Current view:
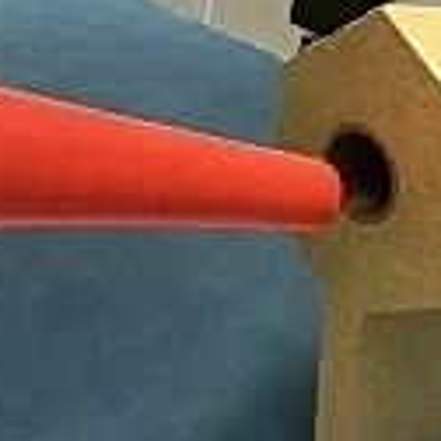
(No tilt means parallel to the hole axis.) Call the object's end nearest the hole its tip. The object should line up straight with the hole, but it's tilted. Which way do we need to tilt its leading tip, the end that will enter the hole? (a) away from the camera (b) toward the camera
b
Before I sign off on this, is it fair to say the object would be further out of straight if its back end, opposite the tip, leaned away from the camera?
No
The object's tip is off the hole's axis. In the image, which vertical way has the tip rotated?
Down
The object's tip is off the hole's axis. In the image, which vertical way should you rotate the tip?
Up
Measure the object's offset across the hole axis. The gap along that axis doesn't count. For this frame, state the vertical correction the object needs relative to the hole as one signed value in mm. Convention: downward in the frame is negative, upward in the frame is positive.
+1.5 mm
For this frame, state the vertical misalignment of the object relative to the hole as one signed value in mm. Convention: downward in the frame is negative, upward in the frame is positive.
-1.5 mm
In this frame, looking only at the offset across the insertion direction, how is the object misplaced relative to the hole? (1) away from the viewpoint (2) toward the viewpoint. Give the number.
1
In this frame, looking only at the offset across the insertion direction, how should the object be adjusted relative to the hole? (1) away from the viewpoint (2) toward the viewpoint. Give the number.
2
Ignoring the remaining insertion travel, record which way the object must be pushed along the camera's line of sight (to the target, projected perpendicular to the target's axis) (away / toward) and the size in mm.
Toward, 1.0 mm
